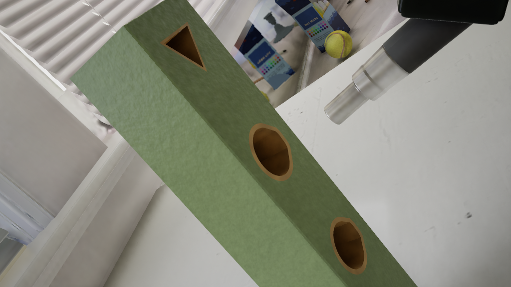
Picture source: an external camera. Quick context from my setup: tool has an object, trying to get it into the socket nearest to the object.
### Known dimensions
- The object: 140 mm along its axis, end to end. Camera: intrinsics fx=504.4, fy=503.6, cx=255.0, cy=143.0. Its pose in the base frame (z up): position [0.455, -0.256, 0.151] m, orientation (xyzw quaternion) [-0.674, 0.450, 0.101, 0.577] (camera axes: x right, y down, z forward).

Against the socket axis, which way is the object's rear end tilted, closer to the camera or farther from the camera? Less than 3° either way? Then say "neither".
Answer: farther

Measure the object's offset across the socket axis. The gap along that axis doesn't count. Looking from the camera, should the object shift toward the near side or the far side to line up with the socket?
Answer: Far side

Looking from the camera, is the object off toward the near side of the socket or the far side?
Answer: Near side

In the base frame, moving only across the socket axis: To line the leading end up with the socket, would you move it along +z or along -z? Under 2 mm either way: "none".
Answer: none

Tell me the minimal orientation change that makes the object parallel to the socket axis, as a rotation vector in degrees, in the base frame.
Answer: [7, 4, -12]

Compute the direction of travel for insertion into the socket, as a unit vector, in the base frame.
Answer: [-0.47, 0.88, 0.00]

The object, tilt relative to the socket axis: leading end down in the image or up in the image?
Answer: down

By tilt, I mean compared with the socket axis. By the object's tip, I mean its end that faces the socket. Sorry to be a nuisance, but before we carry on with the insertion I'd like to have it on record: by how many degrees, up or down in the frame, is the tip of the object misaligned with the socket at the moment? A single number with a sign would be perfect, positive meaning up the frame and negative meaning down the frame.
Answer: -12°
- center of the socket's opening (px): [272, 150]
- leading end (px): [331, 116]
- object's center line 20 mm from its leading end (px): [390, 64]
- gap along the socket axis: 23.5 mm
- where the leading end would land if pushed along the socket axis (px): [267, 151]
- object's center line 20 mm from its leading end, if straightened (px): [397, 80]
